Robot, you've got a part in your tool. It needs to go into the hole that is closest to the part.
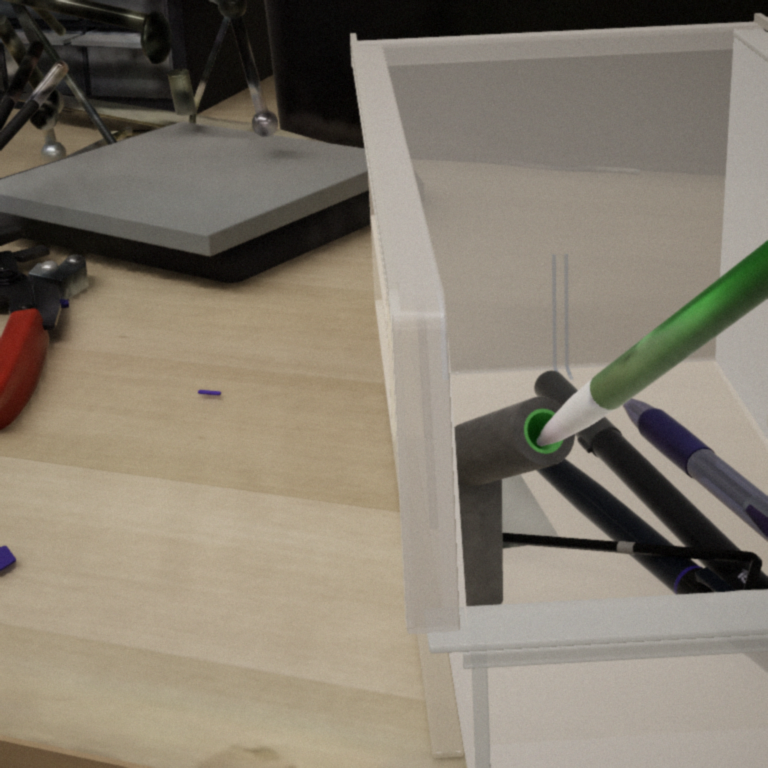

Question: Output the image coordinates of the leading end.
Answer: (538, 443)

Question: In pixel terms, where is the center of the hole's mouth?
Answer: (544, 431)

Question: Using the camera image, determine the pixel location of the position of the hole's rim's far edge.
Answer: (560, 426)

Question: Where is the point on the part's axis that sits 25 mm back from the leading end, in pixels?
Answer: (591, 403)

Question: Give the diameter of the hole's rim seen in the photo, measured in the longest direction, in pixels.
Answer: 38 px

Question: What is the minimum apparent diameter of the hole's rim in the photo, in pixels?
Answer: 33 px

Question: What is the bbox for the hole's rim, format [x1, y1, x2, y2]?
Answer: [527, 412, 561, 449]

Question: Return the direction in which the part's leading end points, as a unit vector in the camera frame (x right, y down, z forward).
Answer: [-0.38, 0.38, 0.84]

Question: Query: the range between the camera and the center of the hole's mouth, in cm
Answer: 37.1 cm

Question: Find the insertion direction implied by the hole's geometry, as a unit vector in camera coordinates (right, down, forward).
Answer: [-0.37, 0.17, 0.91]

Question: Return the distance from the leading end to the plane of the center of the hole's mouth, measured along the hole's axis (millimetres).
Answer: 2.3 mm

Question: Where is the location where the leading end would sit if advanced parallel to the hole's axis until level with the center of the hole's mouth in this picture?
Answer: (533, 444)

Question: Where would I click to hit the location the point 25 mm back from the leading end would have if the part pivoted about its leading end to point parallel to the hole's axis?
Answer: (591, 427)

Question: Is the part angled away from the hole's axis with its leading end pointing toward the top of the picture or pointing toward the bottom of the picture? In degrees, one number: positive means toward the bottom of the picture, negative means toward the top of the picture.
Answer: +12

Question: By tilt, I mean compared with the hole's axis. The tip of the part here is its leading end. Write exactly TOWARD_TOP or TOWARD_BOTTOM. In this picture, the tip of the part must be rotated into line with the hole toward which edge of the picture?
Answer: TOWARD_TOP

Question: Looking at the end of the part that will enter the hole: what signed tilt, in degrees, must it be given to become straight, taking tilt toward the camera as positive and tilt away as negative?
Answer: -5°

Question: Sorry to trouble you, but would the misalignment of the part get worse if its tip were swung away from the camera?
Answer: No

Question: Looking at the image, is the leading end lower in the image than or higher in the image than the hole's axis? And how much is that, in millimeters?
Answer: Lower, 2.4 mm

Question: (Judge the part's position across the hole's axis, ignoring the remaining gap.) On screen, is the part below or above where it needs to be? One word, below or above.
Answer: below

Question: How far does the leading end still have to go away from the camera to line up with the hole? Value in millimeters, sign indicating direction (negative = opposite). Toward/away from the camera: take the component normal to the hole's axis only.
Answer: +3.8

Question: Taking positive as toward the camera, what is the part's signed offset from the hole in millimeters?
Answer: +3.8 mm
